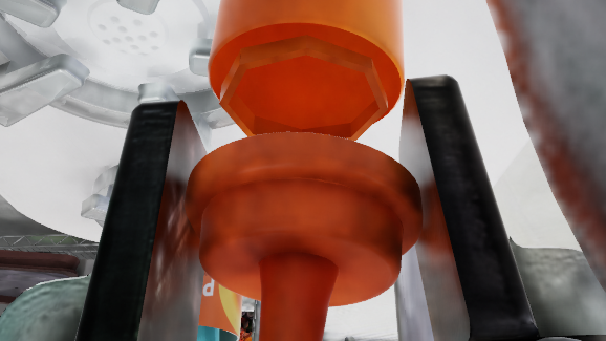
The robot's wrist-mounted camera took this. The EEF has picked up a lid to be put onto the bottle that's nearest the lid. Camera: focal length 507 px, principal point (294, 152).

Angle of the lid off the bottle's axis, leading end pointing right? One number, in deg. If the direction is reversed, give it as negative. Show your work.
Leading end at (303, 200)
20 mm back along its center line: (298, 332)
If it were straight, that would be at (301, 336)
The difference has a component of 3.4 px left
At about 7.66 px/mm, that's 3.4 / 7.66 = 0.4 mm
Its rear end leans asin(0.4 / 20) = 1° that way, so its leading end points right
Answer: +1
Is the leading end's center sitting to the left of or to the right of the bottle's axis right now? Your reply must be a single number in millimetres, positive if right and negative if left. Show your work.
Leading end at (303, 200), bottle at (302, 107)
Gap along the axis ≈ 19.1 mm
Pushed straight on, it lands at (304, 99)
Its miss has a component of 1.9 px right
Scale that way ≈ 5.75 px/mm
Offset = 1.9 / 5.75 = 0.3 mm
Answer: +0.3
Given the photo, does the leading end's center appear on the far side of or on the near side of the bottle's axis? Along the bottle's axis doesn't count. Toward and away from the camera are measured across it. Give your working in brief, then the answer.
Leading end at (303, 200), bottle at (302, 107)
Gap along the axis ≈ 19.1 mm
Pushed straight on, it lands at (304, 99)
Its miss has a component of 7.6 px to the near side
Scale that way ≈ 3.46 px/mm
Offset = 7.6 / 3.46 = 2.2 mm
Answer: near side
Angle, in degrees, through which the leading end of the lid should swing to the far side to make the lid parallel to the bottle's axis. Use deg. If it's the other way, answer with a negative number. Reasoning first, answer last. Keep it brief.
If it were straight, the lid would be seen about 64° from end-on
It's seen about 58° from end-on
Its rear end leans 64 - 58 = 6° to the near side, so its leading end points to the far side
Answer: -6
